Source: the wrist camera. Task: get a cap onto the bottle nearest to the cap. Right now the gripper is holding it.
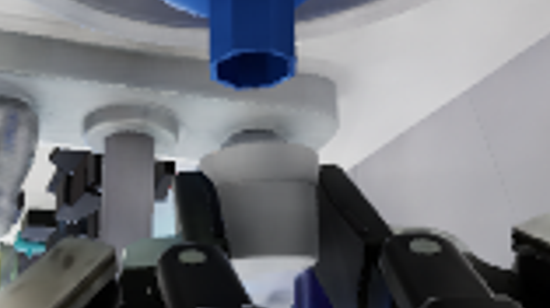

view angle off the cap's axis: 73°
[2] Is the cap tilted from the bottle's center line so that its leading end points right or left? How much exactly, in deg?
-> 3° left
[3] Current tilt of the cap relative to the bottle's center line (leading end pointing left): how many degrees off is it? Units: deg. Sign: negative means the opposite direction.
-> +3
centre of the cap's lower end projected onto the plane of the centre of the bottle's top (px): (253, 71)
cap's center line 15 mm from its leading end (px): (262, 228)
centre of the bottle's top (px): (252, 70)
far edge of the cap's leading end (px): (257, 175)
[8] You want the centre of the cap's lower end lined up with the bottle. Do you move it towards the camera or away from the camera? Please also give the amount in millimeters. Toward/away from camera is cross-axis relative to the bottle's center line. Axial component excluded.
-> 0.3 mm towards
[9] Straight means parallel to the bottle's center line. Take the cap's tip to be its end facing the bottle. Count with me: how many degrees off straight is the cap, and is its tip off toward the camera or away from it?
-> 5 degrees, toward the camera.
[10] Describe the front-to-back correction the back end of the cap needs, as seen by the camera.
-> Leaning toward the camera
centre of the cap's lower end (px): (256, 159)
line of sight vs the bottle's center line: 62°
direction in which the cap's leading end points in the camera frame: [-0.02, -0.96, 0.27]
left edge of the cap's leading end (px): (197, 164)
